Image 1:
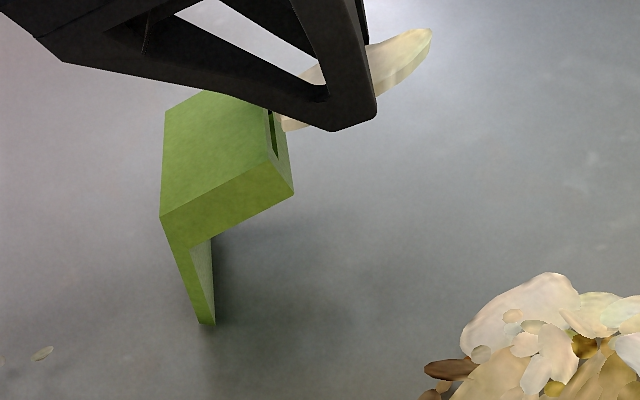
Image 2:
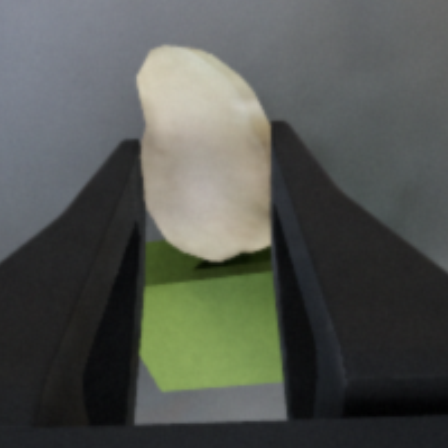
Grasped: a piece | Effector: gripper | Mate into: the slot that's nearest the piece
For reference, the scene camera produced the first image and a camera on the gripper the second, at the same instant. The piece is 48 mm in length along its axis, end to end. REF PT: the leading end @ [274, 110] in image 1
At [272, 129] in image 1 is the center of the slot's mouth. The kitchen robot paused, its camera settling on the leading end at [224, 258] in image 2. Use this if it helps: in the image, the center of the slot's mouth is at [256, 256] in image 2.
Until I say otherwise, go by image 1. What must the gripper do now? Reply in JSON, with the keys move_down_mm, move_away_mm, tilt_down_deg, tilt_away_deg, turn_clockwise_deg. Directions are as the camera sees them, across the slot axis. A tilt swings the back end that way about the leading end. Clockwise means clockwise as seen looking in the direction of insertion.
{"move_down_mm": 4.2, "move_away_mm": -4.2, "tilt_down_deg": -4, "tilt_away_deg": 10, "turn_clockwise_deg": 0}

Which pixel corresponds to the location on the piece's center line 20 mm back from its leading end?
[337, 83]

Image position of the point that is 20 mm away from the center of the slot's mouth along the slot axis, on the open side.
[336, 94]

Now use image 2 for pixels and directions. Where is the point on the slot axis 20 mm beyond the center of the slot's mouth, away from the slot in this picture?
[223, 178]

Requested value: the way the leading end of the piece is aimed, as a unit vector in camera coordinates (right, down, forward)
[0.10, 0.70, 0.70]

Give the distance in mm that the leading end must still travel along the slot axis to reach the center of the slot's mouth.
2.0 mm

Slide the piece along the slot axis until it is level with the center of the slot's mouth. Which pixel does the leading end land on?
[227, 265]

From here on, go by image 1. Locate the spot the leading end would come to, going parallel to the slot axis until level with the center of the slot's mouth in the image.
[268, 114]
